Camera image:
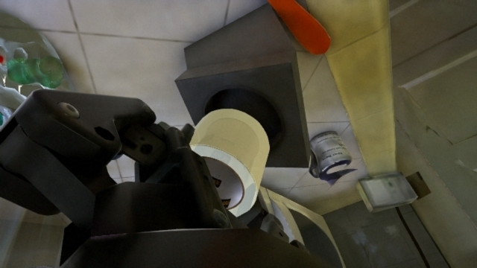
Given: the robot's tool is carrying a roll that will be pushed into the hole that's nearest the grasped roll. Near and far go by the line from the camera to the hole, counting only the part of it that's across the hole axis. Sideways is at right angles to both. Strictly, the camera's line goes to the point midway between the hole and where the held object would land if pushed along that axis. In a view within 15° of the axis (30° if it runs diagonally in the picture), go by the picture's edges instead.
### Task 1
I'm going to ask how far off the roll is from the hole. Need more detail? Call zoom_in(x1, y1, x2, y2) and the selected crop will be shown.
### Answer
zoom_in(160, 30, 350, 220)
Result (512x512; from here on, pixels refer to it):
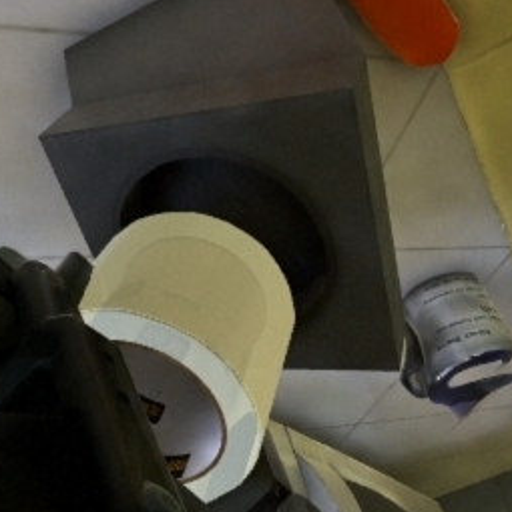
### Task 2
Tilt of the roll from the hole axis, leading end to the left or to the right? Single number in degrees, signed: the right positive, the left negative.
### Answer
0
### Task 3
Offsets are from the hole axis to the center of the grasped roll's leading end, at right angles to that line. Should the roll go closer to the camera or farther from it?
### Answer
Closer
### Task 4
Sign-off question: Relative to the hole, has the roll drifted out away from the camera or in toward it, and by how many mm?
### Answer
Out away from the camera, 14.9 mm
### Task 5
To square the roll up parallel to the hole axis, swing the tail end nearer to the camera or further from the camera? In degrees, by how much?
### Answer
8° further
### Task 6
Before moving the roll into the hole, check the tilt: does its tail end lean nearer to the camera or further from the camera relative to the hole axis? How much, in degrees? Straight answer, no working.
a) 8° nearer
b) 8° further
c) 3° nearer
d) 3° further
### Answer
a
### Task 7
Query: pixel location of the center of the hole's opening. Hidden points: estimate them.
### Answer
(219, 253)
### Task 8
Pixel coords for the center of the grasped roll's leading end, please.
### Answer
(192, 303)
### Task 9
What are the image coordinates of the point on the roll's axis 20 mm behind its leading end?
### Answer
(171, 344)
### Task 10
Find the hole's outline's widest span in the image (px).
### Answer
215
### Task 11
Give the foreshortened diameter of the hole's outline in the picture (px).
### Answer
165
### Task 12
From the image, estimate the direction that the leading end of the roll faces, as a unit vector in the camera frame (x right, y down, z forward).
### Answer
[0.25, -0.51, 0.82]
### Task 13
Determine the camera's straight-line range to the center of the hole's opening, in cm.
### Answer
18.1 cm
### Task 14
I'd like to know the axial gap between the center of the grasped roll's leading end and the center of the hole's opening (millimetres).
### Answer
7.4
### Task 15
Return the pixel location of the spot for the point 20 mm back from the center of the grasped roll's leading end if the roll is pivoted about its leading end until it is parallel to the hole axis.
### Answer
(167, 351)
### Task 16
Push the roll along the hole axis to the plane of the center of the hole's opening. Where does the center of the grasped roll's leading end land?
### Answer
(201, 287)
